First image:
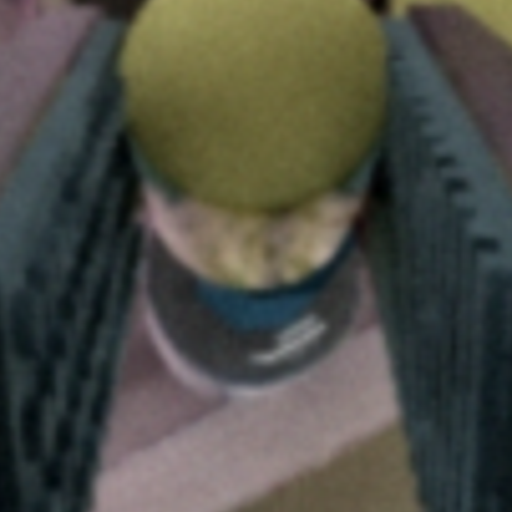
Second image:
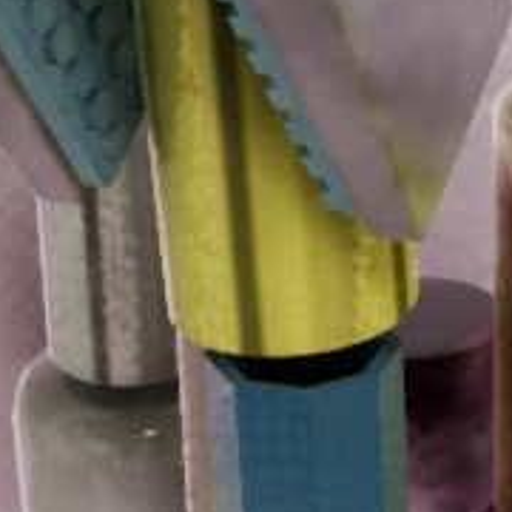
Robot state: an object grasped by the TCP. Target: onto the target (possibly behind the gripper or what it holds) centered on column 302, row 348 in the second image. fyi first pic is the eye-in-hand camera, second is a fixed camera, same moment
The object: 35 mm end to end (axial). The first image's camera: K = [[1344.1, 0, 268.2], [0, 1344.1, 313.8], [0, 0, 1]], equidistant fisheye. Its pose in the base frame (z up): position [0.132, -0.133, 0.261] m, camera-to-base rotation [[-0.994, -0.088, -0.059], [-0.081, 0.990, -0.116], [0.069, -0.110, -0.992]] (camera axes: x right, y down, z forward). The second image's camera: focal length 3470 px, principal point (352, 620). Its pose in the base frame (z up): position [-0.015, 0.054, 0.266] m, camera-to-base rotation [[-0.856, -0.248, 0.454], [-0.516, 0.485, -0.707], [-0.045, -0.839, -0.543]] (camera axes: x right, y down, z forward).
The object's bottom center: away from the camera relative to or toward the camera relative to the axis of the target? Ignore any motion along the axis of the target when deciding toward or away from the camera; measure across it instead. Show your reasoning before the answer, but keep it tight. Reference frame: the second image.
Bottom at (293, 303), target at (302, 348)
Gap along the axis ≈ 2.1 mm
Pushed straight on, it lands at (295, 325)
Its miss has a component of 23.5 px away from the camera
Scale that way ≈ 5.69 px/mm
Offset = 23.5 / 5.69 = 4.1 mm
Answer: Away
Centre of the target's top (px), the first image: (276, 222)
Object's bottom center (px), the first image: (253, 184)
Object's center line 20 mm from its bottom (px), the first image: (254, 130)
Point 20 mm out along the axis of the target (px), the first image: (294, 180)
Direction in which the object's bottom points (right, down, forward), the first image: [-0.02, 0.14, 0.99]
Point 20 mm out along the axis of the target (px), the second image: (289, 127)
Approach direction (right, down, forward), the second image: [0.04, 0.84, 0.54]
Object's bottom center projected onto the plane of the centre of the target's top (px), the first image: (252, 189)
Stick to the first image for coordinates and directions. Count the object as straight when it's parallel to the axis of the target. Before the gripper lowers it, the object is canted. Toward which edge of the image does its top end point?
Left
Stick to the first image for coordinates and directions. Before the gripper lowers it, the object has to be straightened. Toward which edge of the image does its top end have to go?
Right
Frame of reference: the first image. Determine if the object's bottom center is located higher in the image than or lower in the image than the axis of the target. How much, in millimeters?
3.4 mm higher
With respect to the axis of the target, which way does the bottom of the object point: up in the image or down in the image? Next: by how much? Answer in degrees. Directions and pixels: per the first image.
1 degree down
